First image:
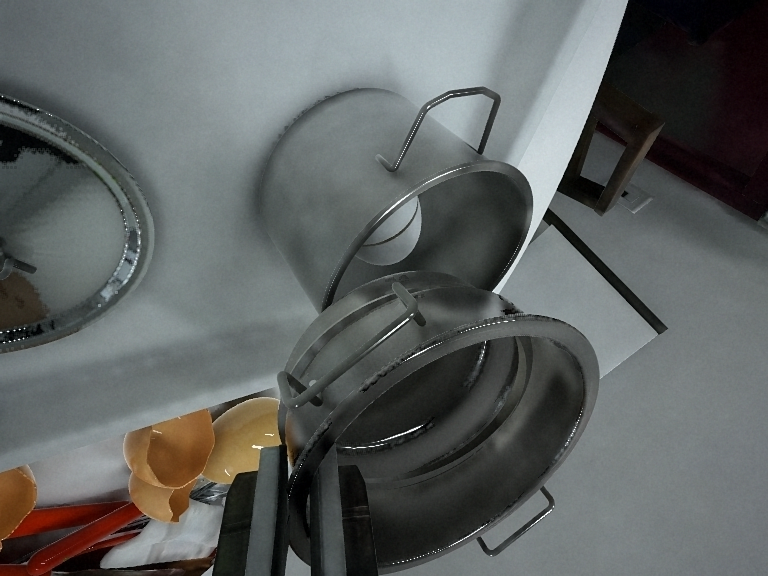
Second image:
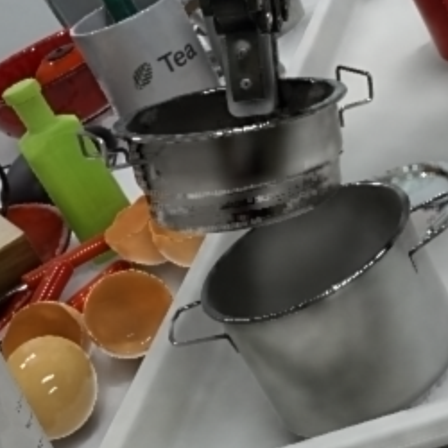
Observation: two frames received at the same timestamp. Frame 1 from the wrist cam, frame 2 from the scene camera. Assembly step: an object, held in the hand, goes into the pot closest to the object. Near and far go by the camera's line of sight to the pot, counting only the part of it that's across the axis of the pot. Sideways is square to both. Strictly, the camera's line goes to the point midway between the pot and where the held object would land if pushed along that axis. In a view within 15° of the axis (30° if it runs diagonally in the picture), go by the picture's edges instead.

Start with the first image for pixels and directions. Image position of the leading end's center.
(392, 366)
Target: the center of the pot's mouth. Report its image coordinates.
(436, 277)
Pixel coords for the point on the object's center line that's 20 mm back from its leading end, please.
(416, 405)
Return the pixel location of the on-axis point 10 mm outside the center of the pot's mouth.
(452, 294)
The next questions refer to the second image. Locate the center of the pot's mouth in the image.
(305, 246)
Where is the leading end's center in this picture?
(249, 203)
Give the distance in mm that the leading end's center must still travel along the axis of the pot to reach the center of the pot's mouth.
16.8 mm
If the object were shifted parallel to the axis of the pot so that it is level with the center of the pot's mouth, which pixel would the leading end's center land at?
(266, 233)
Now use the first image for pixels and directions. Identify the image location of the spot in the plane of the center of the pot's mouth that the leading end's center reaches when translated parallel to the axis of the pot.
(369, 333)
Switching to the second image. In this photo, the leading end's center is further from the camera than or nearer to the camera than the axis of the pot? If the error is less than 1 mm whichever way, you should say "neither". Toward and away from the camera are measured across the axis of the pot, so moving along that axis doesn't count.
Further
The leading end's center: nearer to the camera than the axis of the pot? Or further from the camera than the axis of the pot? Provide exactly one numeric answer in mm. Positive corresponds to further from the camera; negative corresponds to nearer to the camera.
31.8
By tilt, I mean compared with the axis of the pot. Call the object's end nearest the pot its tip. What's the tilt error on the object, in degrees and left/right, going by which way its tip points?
17° left
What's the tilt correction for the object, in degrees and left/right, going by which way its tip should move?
17° right
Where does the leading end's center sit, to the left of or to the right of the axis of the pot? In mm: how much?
11.7 mm left
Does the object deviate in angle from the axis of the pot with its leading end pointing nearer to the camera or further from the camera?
Nearer
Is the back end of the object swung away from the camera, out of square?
Yes
